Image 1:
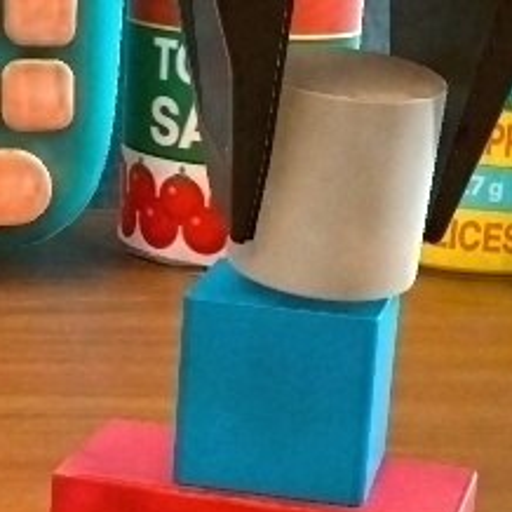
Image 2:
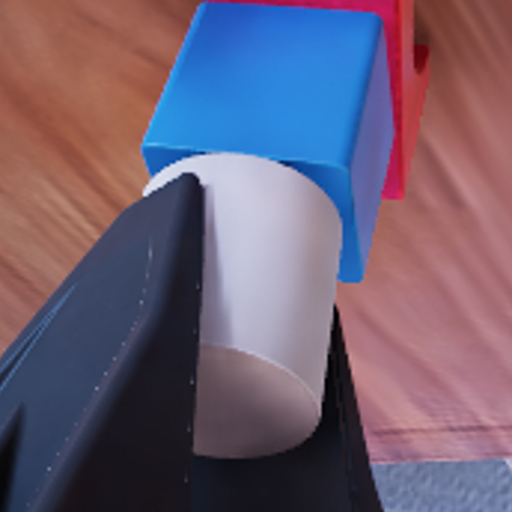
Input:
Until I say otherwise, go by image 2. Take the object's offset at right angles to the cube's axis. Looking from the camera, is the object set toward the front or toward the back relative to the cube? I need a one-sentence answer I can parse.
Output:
It is set toward the front.

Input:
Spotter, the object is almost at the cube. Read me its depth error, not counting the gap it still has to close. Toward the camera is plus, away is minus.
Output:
+2.9 mm

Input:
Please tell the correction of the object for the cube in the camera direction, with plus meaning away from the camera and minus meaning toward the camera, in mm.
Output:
+2.9 mm

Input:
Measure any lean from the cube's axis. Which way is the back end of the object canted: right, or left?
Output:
It's canted right.

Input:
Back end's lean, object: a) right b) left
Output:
a

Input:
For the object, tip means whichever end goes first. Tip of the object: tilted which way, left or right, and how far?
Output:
5° to the left

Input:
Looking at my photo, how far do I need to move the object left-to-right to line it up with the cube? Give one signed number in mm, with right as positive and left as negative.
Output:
+1.9 mm

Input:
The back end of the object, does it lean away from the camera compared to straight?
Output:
No
